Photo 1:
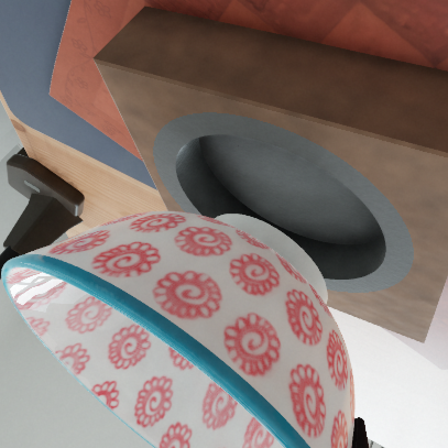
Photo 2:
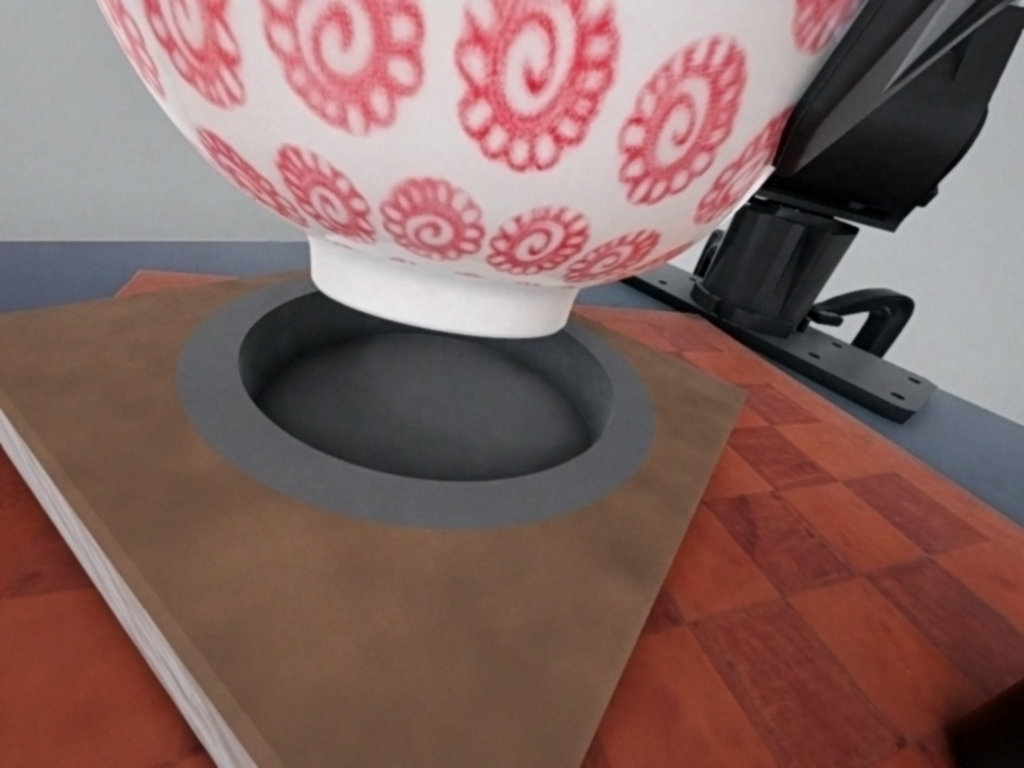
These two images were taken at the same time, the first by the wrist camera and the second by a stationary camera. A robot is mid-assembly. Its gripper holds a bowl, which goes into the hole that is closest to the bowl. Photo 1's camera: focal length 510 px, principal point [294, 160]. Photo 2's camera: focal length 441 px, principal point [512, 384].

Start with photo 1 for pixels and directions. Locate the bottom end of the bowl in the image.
[267, 264]
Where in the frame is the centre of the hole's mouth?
[275, 215]
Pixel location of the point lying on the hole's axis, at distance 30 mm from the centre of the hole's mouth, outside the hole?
[238, 286]
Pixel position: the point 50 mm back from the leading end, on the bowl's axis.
[176, 385]
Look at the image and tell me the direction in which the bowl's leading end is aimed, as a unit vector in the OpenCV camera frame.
[0.50, -0.59, 0.63]
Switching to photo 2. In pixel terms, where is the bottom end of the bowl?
[445, 299]
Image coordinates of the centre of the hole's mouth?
[444, 352]
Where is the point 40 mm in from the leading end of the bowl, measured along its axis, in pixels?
[481, 74]
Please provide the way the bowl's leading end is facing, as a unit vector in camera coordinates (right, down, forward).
[-0.21, 0.91, 0.35]
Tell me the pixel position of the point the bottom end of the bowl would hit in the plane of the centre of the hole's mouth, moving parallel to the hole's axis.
[435, 367]
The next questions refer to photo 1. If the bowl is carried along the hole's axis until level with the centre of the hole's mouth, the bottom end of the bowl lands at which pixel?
[285, 227]
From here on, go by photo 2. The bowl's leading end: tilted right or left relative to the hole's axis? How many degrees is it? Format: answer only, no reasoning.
Left, 1 degree
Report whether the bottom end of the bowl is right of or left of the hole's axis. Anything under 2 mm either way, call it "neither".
neither
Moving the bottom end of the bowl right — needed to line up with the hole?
Yes
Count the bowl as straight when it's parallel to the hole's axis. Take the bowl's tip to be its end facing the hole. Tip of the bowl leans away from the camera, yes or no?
No
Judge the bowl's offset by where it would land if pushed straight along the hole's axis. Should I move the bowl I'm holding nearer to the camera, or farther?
I should move it farther.
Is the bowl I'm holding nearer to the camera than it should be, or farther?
It's nearer than it should be.
